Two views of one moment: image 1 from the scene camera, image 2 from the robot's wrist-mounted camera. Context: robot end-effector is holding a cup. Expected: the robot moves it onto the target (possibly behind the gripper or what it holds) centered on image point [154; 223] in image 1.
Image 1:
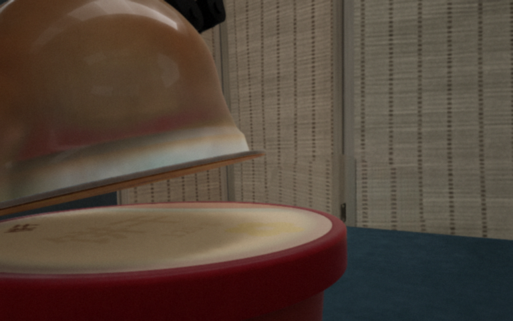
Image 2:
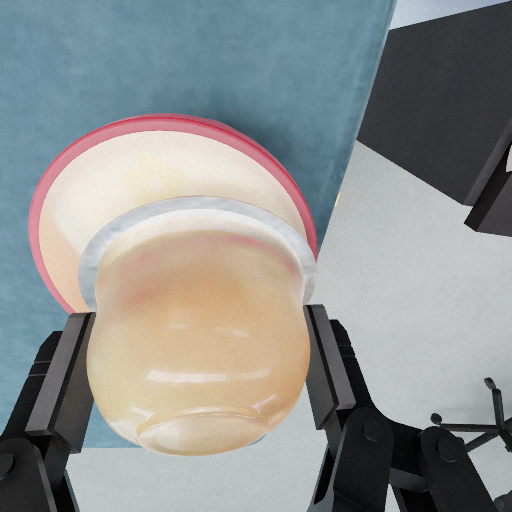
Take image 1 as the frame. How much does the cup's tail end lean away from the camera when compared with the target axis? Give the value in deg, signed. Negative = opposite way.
5
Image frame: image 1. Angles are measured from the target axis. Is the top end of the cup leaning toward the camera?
No
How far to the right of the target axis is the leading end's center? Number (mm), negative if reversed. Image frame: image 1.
-13
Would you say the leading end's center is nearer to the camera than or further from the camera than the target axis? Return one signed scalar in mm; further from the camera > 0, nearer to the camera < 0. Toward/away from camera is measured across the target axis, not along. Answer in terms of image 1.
-4
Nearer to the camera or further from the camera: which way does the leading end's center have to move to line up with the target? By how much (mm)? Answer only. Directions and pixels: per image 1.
further, 4 mm
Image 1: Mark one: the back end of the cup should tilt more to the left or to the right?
right
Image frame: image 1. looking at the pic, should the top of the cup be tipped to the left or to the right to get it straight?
right
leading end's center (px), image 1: (108,190)
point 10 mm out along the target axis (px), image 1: (153,192)
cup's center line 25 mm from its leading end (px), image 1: (90,109)
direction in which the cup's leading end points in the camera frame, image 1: [0.22, 0.97, -0.01]
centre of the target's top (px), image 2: (180,268)
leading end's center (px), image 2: (206,297)
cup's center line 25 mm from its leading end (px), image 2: (206,351)
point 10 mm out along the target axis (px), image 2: (176,282)
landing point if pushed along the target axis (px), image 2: (208,280)
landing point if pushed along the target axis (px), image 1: (109,228)
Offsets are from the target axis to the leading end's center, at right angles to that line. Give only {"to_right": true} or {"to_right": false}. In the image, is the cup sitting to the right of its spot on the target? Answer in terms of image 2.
{"to_right": true}
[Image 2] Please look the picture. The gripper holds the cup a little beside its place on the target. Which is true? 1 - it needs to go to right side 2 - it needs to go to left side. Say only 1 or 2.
2
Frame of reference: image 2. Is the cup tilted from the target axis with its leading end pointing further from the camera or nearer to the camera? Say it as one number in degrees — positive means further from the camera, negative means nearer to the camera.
-10
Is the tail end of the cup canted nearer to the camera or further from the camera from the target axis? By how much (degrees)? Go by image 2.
further, 10°
